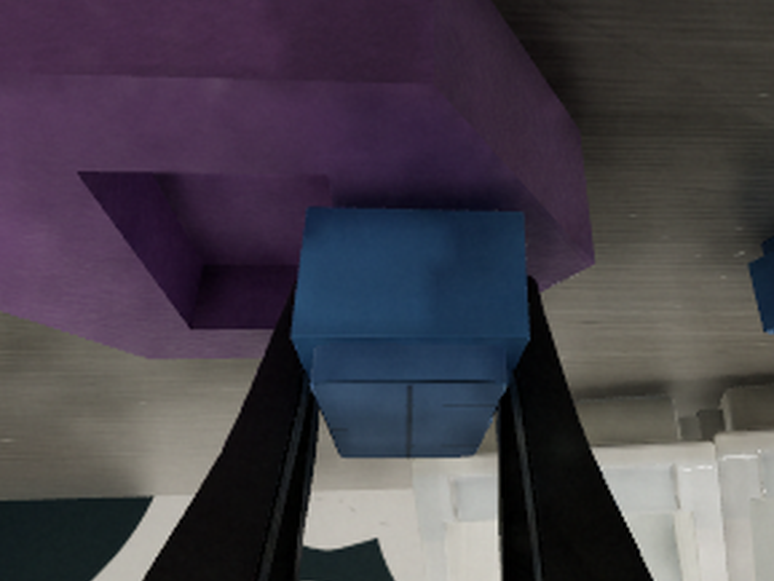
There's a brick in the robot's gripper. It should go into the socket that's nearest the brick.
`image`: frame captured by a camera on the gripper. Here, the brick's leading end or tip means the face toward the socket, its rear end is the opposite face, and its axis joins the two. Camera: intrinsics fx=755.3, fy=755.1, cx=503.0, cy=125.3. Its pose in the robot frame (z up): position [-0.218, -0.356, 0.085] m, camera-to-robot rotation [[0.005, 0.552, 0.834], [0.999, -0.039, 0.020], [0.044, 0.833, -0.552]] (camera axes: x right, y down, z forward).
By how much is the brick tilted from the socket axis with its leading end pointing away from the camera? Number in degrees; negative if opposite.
-1
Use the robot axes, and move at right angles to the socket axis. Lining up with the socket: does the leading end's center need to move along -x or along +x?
-x
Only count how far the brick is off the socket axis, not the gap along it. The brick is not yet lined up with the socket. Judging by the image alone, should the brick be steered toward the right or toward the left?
Toward the left
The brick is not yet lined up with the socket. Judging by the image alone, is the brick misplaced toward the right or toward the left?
Toward the right
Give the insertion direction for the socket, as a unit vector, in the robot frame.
[0.00, 0.00, -1.00]
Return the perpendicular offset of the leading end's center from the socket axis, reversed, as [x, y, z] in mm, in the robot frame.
[-6.8, -28.8, 0.0]
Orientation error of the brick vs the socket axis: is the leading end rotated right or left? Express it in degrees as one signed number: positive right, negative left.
+1
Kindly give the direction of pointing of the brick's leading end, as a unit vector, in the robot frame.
[-0.01, 0.02, -1.00]
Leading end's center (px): (414, 286)
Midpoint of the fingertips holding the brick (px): (417, 293)
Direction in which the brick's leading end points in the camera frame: [-0.03, -0.84, 0.54]
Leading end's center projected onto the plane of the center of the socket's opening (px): (414, 275)
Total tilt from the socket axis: 1 deg
